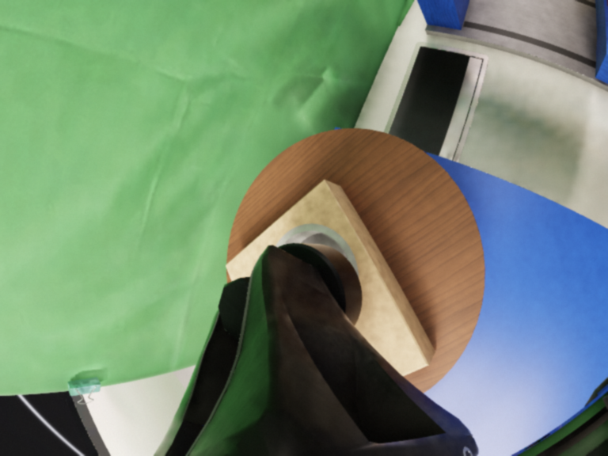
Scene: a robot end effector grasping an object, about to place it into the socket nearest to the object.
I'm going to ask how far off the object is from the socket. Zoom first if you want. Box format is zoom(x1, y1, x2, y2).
zoom(220, 180, 460, 420)
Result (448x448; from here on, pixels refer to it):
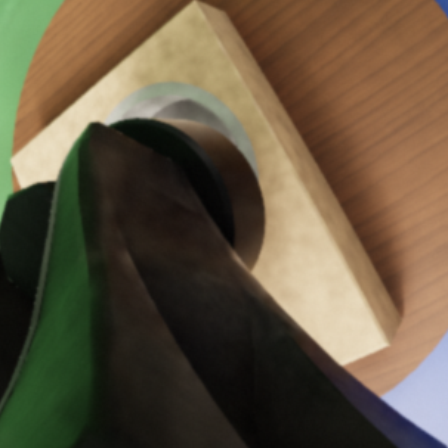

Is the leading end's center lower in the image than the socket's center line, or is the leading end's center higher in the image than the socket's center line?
Lower

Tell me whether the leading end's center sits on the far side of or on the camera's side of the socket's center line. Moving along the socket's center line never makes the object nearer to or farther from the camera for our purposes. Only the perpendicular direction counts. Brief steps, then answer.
Leading end at [178, 214], socket at [165, 182]
Gap along the axis ≈ 11.8 mm
Pushed straight in, it lands at [205, 208]
Its miss has a component of 34.1 px towards the camera
Scale that way ≈ 3.5 px/mm
Offset = 34.1 / 3.5 = 9.7 mm
Answer: Camera's side
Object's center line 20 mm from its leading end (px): [122, 227]
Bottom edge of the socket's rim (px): [180, 267]
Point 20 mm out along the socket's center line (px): [115, 188]
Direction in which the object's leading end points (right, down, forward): [0.56, 0.06, 0.82]
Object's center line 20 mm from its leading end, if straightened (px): [122, 226]
